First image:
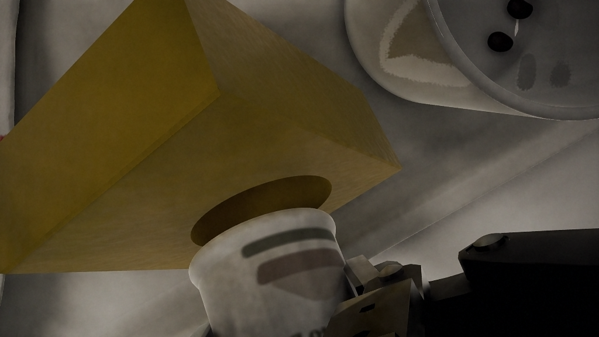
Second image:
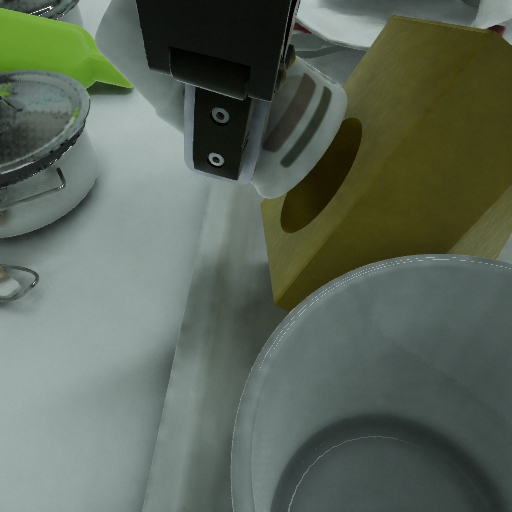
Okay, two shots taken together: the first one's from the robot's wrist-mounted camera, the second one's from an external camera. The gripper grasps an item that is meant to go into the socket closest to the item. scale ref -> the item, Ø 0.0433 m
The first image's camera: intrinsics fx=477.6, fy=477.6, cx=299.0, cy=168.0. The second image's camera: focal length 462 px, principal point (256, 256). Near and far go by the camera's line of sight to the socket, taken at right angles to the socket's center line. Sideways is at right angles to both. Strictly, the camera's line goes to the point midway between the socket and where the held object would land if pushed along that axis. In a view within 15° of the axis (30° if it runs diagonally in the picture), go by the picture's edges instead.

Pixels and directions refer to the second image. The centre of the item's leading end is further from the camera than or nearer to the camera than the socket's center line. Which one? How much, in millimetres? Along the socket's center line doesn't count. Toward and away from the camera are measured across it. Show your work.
The second image: leading end at (301, 144), socket at (317, 175)
The first image: leading end at (262, 247), socket at (263, 214)
Let g be the gap along the axis, d the offset away from the second image's camera, and s the offset downward in the second image
s ≈ -5.7 mm
In the second image it looks 10.1 mm out along the axis: 0.94 g + 0.33 d + 0.01 s = 10.1
In the first image it looks -3.6 mm across the axis (right is positive): -0.73 d + 0.68 s = -3.6
Solving: g = 10.9 mm, d = -0.4 mm
Final answer: Nearer, 0.4 mm

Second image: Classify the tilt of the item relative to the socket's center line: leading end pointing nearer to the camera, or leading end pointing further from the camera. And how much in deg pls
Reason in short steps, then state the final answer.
If it were straight, the item would be seen about 74° from end-on
It's seen about 71° from end-on
Its rear end leans 74 - 71 = 3° nearer to the camera, so its leading end points further from the camera
Final answer: Further, 3°

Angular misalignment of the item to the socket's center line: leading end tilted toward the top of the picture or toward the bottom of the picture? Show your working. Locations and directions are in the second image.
Leading end at (301, 144)
50 mm back along its center line: (174, 47)
If it were straight, that would be at (168, 57)
The difference has a component of 11.6 px toward the top of the picture
At about 3.48 px/mm, that's 11.6 / 3.48 = 3.3 mm
Its rear end leans asin(3.3 / 50) = 4° that way, so its leading end points toward the bottom of the picture
Final answer: Down

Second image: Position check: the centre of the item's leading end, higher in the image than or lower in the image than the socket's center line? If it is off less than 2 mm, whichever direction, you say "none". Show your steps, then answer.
Leading end at (301, 144), socket at (317, 175)
Gap along the axis ≈ 10.9 mm
Pushed straight in, it lands at (327, 161)
Its miss has a component of 17.1 px toward the top of the picture
Scale that way ≈ 2.98 px/mm
Offset = 17.1 / 2.98 = 5.7 mm
Final answer: Higher

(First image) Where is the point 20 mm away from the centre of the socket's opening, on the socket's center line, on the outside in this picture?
(286, 275)

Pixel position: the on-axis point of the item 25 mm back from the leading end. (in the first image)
(293, 331)

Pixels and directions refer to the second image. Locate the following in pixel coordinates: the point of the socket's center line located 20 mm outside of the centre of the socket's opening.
(270, 145)

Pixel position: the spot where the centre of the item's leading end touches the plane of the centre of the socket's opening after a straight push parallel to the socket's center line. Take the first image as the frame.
(250, 214)

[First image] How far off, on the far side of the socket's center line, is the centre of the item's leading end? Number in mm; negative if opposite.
-4.5
